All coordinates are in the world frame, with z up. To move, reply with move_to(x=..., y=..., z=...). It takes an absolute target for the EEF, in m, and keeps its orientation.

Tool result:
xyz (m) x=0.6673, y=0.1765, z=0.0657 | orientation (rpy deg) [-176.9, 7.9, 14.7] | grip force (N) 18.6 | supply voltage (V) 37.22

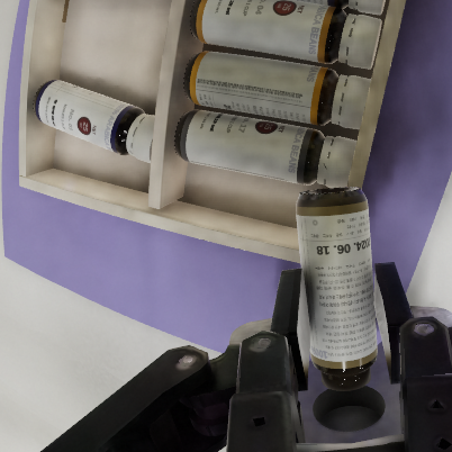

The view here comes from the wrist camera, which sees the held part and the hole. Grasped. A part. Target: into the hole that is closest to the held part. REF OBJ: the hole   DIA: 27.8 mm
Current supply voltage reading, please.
37.22 V

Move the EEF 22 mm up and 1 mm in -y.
move_to(x=0.6673, y=0.1755, z=0.0877)
